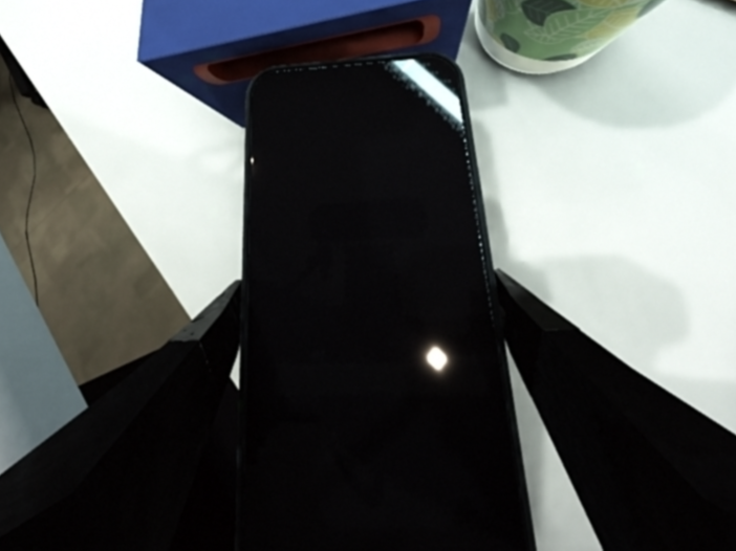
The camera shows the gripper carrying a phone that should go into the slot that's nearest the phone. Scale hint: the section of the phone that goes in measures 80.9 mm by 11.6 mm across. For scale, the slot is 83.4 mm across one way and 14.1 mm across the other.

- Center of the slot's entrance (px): [312, 54]
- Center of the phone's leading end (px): [350, 62]
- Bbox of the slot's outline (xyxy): [207, 21, 424, 80]
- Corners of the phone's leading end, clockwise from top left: [261, 64], [441, 47], [436, 60], [270, 76]
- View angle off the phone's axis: 61 deg
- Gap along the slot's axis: 3.7 mm
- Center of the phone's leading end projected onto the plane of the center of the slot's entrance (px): [349, 54]
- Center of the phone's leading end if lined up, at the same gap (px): [313, 62]

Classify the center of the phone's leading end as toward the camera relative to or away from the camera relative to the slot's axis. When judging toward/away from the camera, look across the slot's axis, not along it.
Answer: Away

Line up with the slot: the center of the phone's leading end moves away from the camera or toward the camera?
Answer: Toward

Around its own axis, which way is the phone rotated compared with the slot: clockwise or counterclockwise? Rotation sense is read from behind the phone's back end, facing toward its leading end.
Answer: Clockwise

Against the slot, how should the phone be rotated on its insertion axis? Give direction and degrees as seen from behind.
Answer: Anticlockwise 6°

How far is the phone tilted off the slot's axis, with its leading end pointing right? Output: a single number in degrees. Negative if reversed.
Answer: 3

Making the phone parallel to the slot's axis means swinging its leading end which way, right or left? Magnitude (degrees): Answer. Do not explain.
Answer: Left, 3 deg

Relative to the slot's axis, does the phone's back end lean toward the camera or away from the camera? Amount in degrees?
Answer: Away, 3 deg

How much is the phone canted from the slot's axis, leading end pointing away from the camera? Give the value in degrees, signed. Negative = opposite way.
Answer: -3
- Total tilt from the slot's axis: 4 deg
